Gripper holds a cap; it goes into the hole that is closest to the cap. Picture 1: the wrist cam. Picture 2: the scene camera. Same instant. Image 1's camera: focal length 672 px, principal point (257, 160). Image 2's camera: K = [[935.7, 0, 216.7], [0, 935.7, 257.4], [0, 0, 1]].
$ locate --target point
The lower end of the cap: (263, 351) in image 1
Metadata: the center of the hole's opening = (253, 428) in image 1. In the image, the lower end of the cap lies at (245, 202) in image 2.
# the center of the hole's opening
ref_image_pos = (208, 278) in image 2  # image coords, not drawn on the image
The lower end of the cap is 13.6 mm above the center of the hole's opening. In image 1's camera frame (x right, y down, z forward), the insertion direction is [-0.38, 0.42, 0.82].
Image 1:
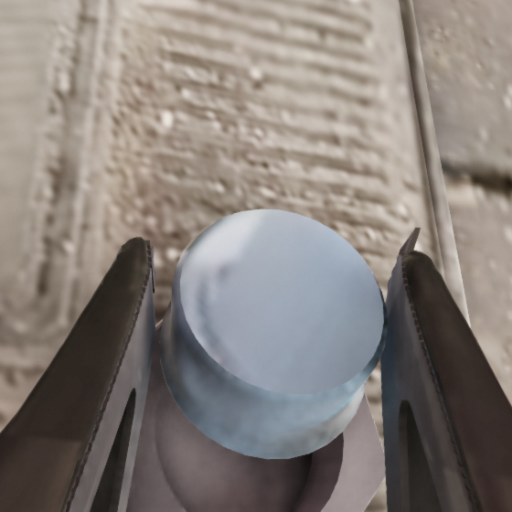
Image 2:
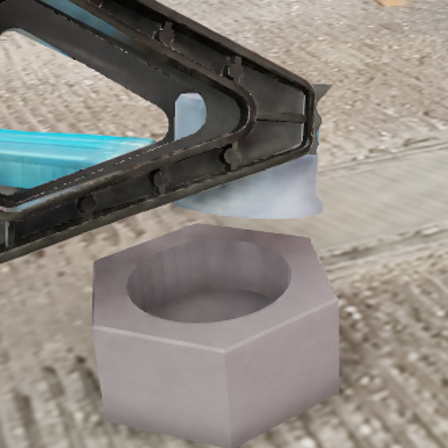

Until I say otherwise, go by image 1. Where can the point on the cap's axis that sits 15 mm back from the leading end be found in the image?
(283, 309)
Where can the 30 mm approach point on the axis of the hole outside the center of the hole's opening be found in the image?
(334, 407)
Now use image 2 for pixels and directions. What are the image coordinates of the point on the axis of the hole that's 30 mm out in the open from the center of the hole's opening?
(198, 143)
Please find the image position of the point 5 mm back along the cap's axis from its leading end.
(247, 179)
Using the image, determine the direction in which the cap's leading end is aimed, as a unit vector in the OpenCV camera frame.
[-0.07, 0.97, 0.23]
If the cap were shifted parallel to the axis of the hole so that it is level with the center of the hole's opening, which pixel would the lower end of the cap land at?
(248, 260)
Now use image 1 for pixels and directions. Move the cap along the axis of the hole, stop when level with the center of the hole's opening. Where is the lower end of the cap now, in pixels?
(234, 366)
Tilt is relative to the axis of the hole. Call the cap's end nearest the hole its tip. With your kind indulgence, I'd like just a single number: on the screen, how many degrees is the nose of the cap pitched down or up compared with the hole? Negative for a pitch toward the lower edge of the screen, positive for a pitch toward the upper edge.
-15°
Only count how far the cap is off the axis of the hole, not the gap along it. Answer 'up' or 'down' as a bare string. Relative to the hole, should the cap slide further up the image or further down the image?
down
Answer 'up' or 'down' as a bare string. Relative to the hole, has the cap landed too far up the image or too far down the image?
up
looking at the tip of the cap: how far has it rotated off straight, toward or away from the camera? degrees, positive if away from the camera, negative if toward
+6°
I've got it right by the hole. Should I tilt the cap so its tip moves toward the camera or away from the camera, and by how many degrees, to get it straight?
Tip toward the camera, 6°
